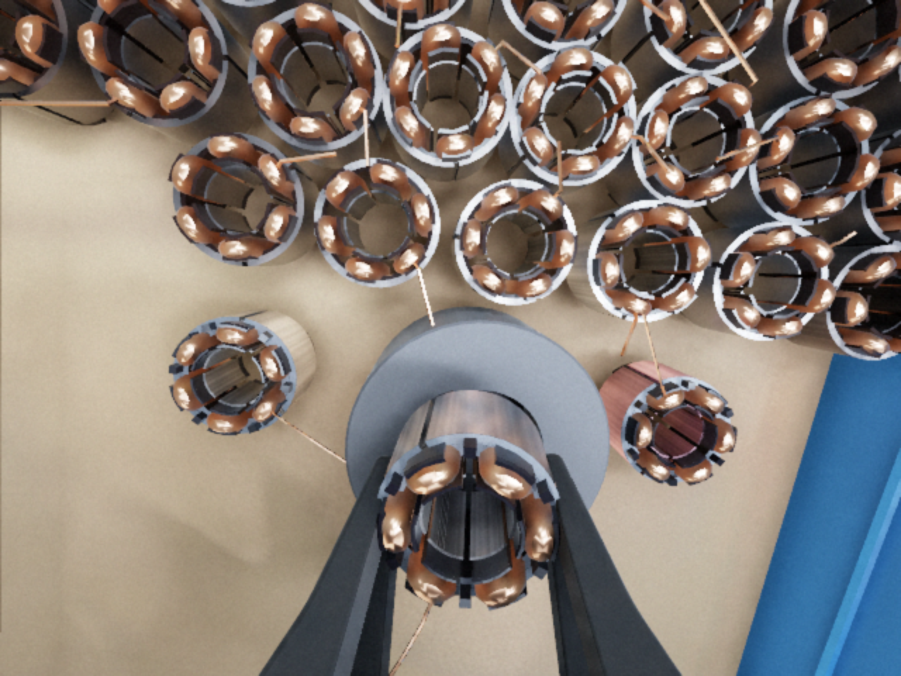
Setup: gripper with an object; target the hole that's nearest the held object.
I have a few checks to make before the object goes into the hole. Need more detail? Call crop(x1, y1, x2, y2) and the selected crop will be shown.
crop(260, 270, 580, 590)
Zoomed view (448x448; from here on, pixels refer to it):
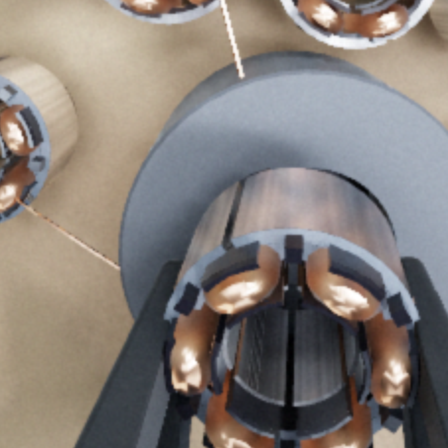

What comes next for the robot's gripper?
Swing the object's rear end 7° to the right and 3° nearer to the camera, pivoting on its leading end. Shift the object 2.3 mm to the right and 7.2 mm further from the camera. Then guide it straight in.
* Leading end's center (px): (293, 251)
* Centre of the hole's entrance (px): (306, 255)
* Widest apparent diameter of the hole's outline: 182 px
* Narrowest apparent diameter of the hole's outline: 169 px
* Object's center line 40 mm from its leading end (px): (288, 410)
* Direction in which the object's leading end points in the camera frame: [0.06, -0.24, 0.97]
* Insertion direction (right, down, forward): [-0.04, -0.17, 0.98]
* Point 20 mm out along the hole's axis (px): (319, 304)
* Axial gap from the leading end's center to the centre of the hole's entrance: 12.1 mm
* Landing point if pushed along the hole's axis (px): (288, 227)
